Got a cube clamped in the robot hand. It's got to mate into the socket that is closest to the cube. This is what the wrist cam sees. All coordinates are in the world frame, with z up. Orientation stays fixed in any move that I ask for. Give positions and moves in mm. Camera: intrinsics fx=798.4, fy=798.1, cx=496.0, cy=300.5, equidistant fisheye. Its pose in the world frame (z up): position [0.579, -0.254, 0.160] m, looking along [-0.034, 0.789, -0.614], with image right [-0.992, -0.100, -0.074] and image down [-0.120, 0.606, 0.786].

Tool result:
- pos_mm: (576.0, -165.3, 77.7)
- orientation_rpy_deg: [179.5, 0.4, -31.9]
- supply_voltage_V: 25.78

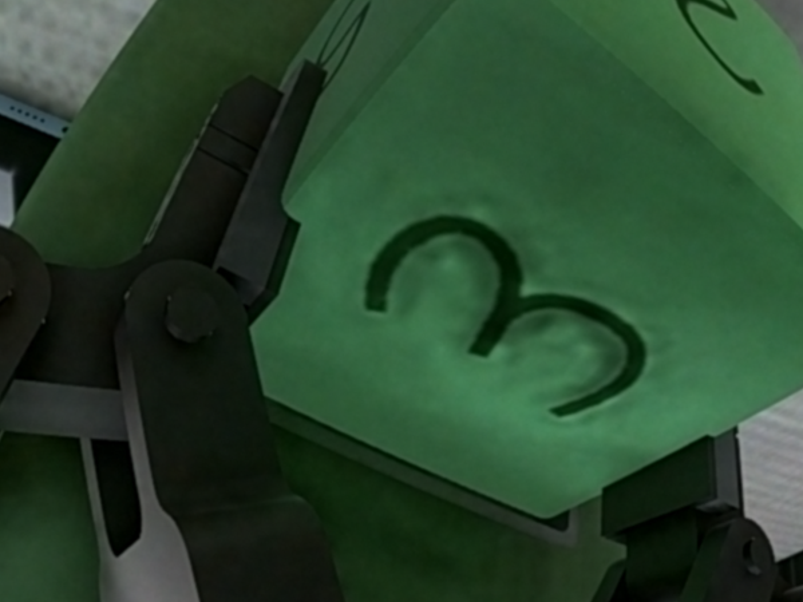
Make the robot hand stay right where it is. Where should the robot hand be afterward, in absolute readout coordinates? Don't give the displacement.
(576.0, -165.3, 77.7)
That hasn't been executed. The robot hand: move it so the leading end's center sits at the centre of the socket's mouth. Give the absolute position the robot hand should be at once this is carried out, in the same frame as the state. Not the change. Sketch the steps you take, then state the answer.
Now at (576.0, -165.3, 77.7)
Move by (-6.5, 8.3, -3.6)
x: 576.0 - 6.5 = 569.5
y: -165.3 + 8.3 = -157.0
z: 77.7 - 3.6 = 74.1
Answer: (569.5, -157.0, 74.1)
